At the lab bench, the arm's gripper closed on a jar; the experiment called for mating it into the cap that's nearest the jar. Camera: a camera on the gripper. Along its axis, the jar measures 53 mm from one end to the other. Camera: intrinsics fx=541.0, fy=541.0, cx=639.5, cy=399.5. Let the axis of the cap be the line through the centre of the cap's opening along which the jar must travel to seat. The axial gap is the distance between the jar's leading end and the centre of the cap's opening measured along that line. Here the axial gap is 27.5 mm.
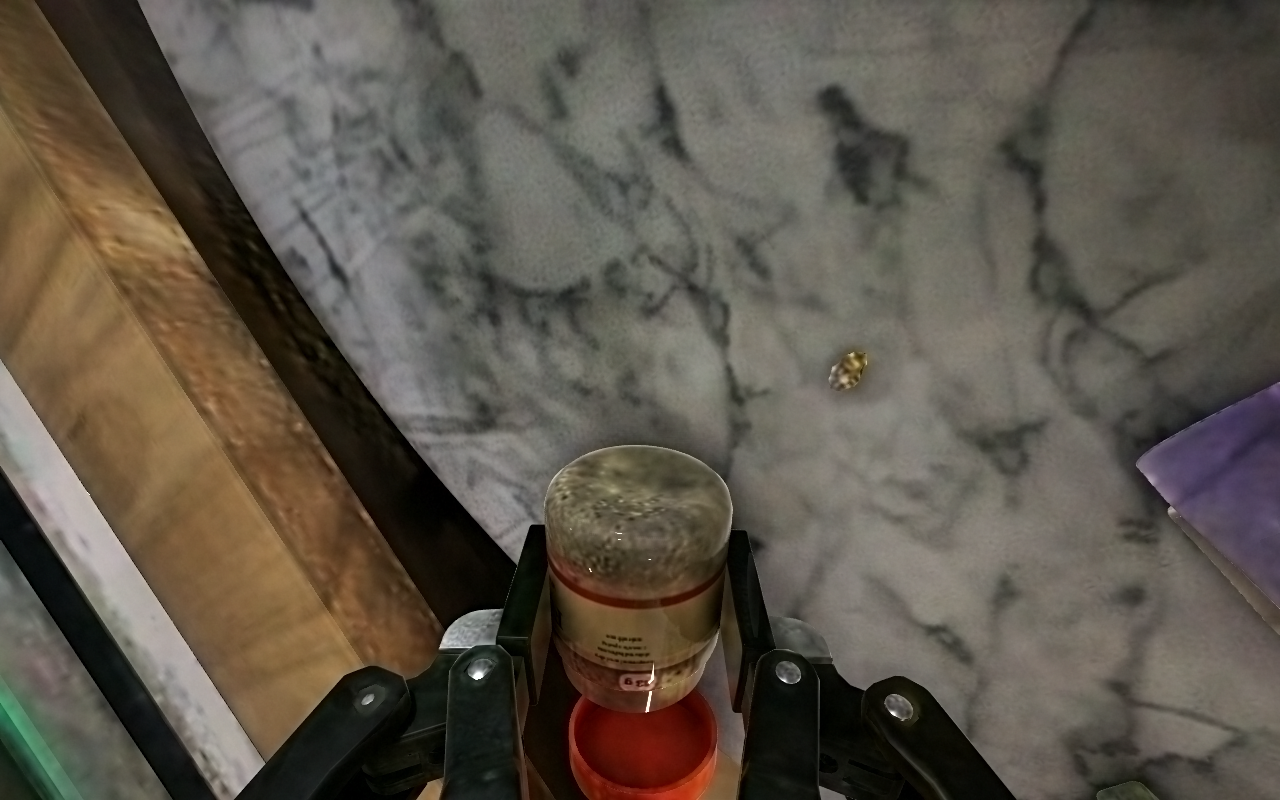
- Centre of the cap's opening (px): [643, 723]
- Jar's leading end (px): [634, 647]
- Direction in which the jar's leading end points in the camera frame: [-0.03, 0.92, 0.39]
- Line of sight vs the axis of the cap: 44°
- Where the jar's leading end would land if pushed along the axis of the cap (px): [633, 727]

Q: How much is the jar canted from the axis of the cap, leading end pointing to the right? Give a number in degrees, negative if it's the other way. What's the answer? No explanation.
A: -1

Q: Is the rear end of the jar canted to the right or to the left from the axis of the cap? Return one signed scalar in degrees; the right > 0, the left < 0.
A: 1

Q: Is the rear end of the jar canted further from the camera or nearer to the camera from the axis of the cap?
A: Nearer

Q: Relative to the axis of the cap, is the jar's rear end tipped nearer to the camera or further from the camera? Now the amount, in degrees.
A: 7° nearer

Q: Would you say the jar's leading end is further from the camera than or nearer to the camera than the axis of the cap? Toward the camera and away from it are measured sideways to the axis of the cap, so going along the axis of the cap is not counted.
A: Nearer
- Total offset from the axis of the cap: 3 mm
